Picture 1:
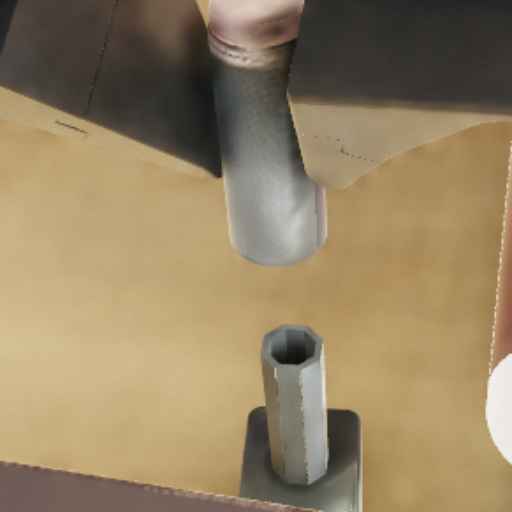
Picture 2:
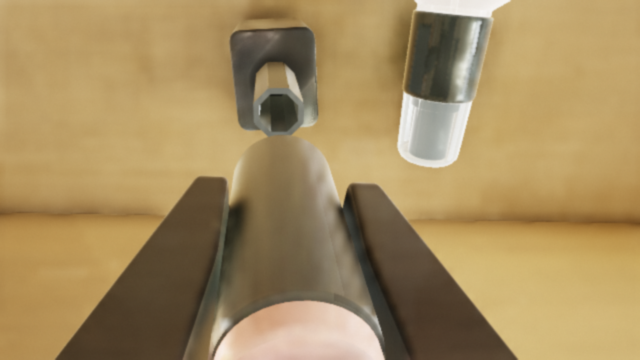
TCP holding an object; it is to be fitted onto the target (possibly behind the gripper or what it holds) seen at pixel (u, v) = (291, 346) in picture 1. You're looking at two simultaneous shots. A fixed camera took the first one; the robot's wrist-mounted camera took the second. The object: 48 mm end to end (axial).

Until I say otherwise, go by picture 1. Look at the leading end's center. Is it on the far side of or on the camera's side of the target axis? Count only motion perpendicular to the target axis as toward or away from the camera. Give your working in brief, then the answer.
Picture 1: leading end at (278, 232), target at (291, 346)
Picture 2: leading end at (282, 181), target at (278, 113)
Let g be the gap along the axis, d the offset away from picture 1's camera, and s the offset to the right in picture 1
s ≈ -0.9 mm
In picture 1 it looks 20.3 mm out along the axis: 0.66 g + 0.75 d = 20.3
In picture 2 it looks 11.8 mm out along the axis: 0.26 g - 0.96 d - 0.1 s = 11.8
Solving: g = 34.1 mm, d = -3.0 mm
=> camera's side
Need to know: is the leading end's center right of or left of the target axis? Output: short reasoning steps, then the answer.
Leading end at (278, 232), target at (291, 346)
Gap along the axis ≈ 34.2 mm
Pushed straight on, it lands at (288, 358)
Its miss has a component of 4.5 px left
Scale that way ≈ 5.03 px/mm
Offset = 4.5 / 5.03 = 0.9 mm
=> left
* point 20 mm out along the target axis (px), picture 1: (286, 276)
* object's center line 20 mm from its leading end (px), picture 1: (271, 143)
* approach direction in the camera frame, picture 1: [0.14, 0.71, 0.69]
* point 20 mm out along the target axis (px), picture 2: (281, 138)
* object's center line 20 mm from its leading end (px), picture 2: (287, 239)
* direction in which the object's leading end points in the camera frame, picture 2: [-0.11, -0.39, 0.91]
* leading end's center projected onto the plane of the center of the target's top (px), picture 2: (277, 126)
